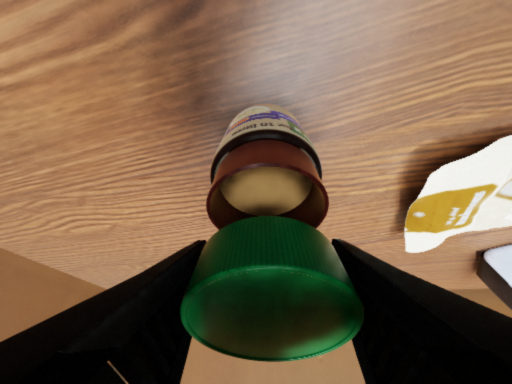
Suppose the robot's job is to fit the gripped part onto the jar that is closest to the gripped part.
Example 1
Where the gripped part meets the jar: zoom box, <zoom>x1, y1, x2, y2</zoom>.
<zoom>100, 70, 380, 350</zoom>
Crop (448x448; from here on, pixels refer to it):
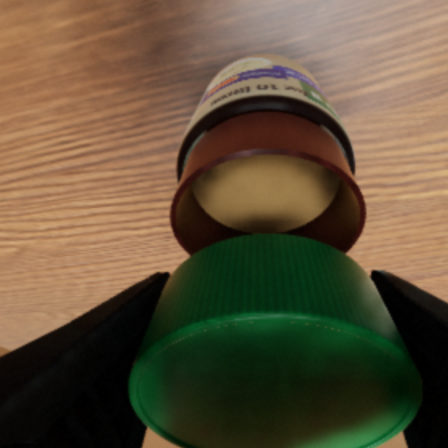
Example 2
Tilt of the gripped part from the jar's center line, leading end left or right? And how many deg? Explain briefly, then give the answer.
Leading end at [267, 321]
20 mm back along its center line: [271, 395]
If it were straight, that would be at [270, 403]
The difference has a component of 0.7 px right
At about 4.02 px/mm, that's 0.7 / 4.02 = 0.2 mm
Its rear end leans asin(0.2 / 20) = 1° that way, so its leading end points left
So: left, 1 degree
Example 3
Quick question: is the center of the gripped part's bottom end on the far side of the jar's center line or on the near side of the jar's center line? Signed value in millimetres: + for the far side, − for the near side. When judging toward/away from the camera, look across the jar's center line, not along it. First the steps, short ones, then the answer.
Leading end at [267, 321], jar at [266, 231]
Gap along the axis ≈ 18.1 mm
Pushed straight on, it lands at [266, 270]
Its miss has a component of 39.2 px to the far side
Scale that way ≈ 1.75 px/mm
Offset = 39.2 / 1.75 = 22.4 mm
So: 22.4
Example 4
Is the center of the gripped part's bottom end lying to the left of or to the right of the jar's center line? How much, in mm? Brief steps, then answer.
Leading end at [267, 321], jar at [266, 231]
Gap along the axis ≈ 18.1 mm
Pushed straight on, it lands at [266, 270]
Its miss has a component of 1.4 px left
Scale that way ≈ 2.94 px/mm
Offset = 1.4 / 2.94 = 0.5 mm
So: left, 0.5 mm
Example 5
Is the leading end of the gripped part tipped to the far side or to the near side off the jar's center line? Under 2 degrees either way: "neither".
far side
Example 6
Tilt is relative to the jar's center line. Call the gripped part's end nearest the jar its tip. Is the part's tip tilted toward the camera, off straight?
No.
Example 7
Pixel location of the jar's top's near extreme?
[263, 147]
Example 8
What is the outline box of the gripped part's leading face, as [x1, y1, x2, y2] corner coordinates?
[160, 233, 378, 380]
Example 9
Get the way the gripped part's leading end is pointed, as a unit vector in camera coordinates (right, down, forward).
[0.03, -0.45, 0.89]
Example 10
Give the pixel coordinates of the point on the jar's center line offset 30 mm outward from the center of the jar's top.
[270, 335]
